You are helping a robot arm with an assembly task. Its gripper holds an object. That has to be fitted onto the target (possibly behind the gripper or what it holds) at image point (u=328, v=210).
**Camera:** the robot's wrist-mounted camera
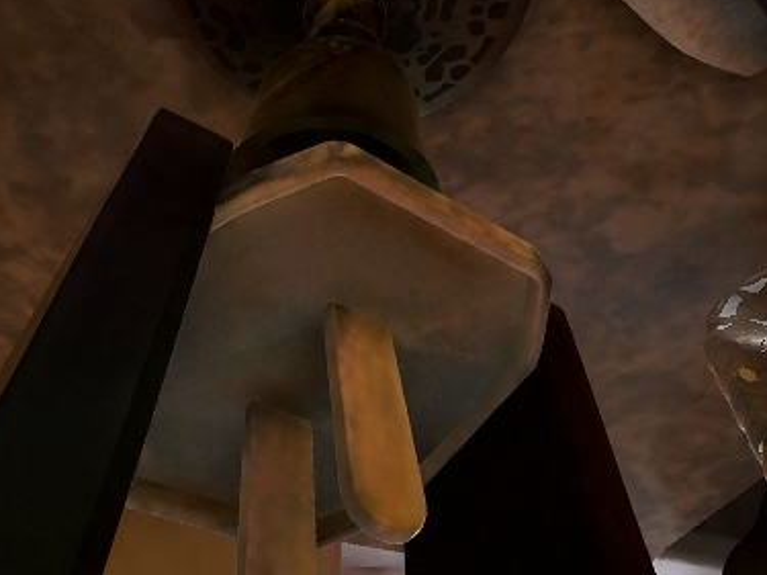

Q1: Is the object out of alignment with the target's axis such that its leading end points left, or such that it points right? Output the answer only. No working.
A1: Left

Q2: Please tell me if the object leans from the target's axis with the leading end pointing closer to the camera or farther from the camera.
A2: Farther

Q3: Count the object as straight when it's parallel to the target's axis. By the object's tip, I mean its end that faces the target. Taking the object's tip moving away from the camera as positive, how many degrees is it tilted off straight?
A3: 9°

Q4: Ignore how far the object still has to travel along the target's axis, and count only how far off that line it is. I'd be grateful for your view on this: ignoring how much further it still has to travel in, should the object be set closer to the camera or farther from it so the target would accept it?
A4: farther

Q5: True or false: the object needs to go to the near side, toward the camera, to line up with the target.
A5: False
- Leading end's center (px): (315, 356)
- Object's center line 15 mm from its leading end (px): (326, 530)
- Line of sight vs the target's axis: 43°
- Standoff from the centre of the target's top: 23.7 mm
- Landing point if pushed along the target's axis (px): (330, 185)
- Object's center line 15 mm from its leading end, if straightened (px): (299, 551)
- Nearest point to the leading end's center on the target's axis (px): (313, 384)
